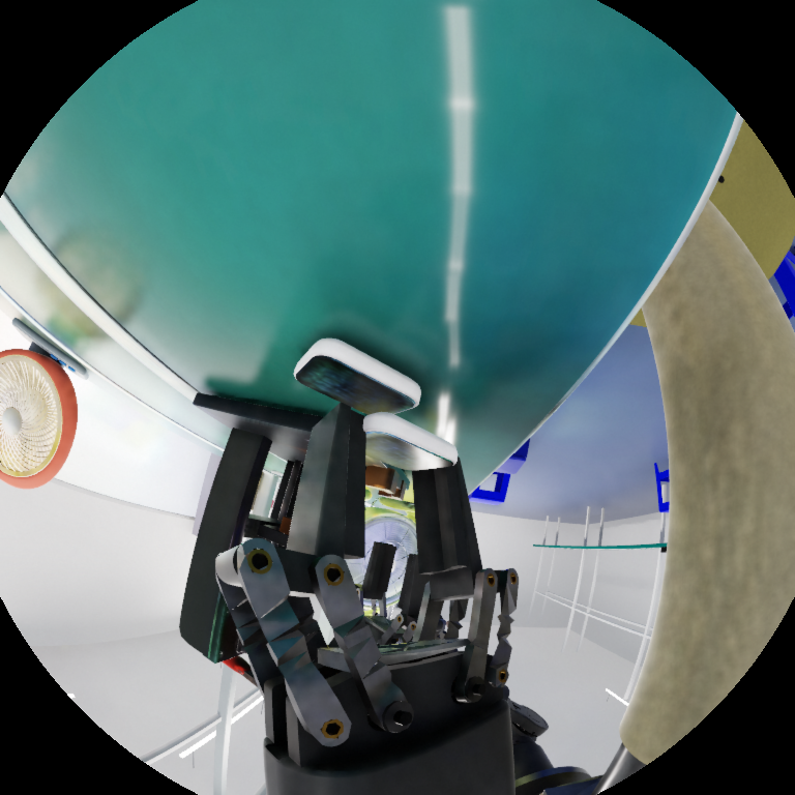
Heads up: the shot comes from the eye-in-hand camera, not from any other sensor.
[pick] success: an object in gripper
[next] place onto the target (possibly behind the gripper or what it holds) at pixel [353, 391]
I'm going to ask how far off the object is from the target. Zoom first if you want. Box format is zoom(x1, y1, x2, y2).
zoom(230, 230, 540, 540)
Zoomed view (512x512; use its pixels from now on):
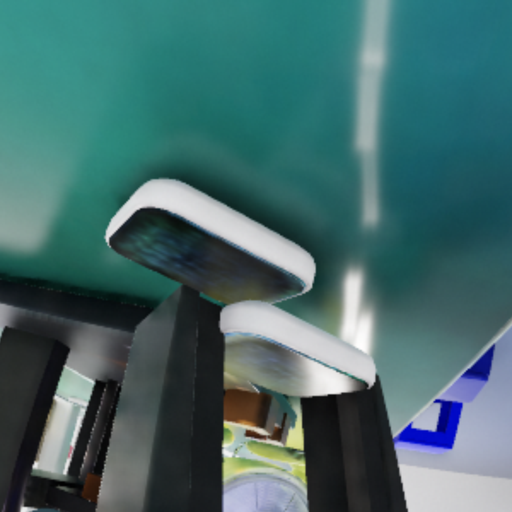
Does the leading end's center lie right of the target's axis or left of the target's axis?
Right
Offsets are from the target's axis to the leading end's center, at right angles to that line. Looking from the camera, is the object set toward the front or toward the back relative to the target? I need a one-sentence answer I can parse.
It is set toward the back.
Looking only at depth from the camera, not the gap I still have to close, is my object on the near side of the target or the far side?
It's on the far side.
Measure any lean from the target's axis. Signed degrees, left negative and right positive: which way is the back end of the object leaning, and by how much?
+2°
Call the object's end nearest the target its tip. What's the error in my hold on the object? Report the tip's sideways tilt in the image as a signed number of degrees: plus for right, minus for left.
-2°
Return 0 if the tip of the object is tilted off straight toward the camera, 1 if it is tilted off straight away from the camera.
1
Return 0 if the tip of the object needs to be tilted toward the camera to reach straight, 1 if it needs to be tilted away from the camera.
0
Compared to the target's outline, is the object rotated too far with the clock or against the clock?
with
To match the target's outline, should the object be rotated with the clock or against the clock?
against
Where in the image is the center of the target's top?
(203, 267)
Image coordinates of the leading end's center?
(281, 333)
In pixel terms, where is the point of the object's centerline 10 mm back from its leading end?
(274, 368)
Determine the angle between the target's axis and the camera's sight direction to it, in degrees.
68
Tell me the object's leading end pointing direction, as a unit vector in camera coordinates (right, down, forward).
[0.17, -0.88, 0.45]
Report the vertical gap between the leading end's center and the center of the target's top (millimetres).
6.2
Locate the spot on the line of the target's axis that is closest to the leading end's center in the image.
(195, 290)
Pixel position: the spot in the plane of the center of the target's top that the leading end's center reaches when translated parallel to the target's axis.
(286, 312)
